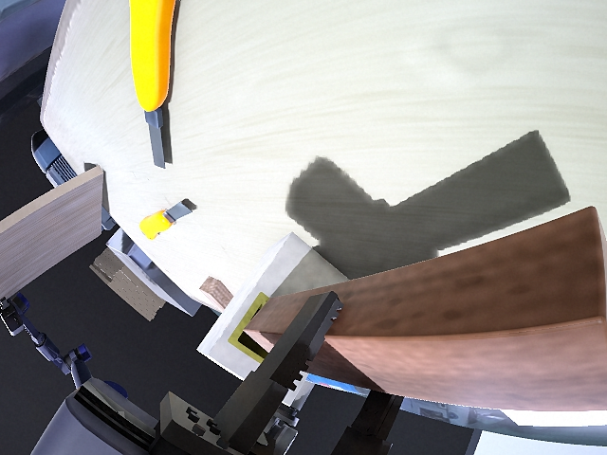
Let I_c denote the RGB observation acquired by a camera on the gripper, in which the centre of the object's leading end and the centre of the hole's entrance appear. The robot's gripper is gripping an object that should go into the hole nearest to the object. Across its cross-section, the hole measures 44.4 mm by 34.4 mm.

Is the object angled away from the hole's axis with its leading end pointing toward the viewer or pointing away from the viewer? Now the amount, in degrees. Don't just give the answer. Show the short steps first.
If it were straight, the object would be seen about 23° from end-on
It's seen about 22° from end-on
Its back end leans 23 - 22 = 1° toward the viewer, so its leading end points away from the viewer
Answer: 1° away
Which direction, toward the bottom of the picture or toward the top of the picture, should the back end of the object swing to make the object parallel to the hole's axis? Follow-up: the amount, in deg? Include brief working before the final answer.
Leading end at (277, 332)
50 mm back along its center line: (311, 334)
If it were straight, that would be at (312, 332)
The difference has a component of 2.3 px toward the bottom of the picture
At about 1.8 px/mm, that's 2.3 / 1.8 = 1.3 mm
Its back end leans asin(1.3 / 50) = 1° that way, so its leading end points toward the top of the picture
Answer: 1° up
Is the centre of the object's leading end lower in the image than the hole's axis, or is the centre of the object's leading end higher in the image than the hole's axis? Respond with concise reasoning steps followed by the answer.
Leading end at (277, 332), hole at (275, 338)
Gap along the axis ≈ 3.3 mm
Pushed straight in, it lands at (275, 332)
Its miss has a component of 5.7 px toward the top of the picture
Scale that way ≈ 1.39 px/mm
Offset = 5.7 / 1.39 = 4.1 mm
Answer: higher
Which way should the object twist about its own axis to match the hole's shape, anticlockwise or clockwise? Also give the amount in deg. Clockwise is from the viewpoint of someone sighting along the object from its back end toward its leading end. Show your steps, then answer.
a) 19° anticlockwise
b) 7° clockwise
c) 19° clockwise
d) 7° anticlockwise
Across its leading end, its midline runs from (263, 348) to (289, 316)
Matched to the hole, that would run from (265, 350) to (287, 314)
So it's rolled about 7° clockwise
Answer: d
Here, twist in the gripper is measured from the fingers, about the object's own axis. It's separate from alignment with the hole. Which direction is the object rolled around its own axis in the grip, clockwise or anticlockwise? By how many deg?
6° clockwise
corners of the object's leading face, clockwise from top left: (269, 297), (309, 334), (284, 366), (242, 329)
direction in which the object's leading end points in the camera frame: [-0.45, 0.28, 0.85]
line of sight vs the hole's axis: 22°
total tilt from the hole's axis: 2°
